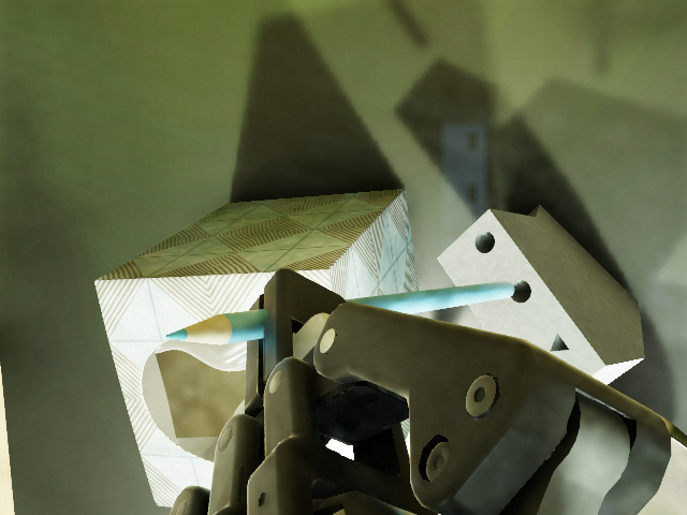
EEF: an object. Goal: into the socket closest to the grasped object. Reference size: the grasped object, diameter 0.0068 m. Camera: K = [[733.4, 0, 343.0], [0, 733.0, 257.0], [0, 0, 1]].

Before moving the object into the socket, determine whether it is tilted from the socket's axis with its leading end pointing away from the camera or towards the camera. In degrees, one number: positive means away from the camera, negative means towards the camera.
4
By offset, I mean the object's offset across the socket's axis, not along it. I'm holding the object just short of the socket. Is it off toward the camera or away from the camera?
It's off toward the camera.
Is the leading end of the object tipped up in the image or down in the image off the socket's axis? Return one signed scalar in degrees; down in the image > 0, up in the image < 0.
-4
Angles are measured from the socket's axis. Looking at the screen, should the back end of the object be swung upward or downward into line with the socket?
upward
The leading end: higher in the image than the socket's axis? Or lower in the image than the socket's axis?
Higher
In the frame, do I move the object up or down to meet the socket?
down
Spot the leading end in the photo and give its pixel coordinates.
(507, 289)
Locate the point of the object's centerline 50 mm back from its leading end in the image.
(448, 297)
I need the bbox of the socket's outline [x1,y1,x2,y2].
[509, 279, 531, 303]
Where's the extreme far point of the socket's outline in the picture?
(509, 291)
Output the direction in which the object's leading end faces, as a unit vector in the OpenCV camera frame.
[0.58, -0.02, 0.81]
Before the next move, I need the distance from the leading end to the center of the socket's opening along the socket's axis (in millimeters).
15.8 mm
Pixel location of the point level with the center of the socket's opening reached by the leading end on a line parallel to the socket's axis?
(525, 289)
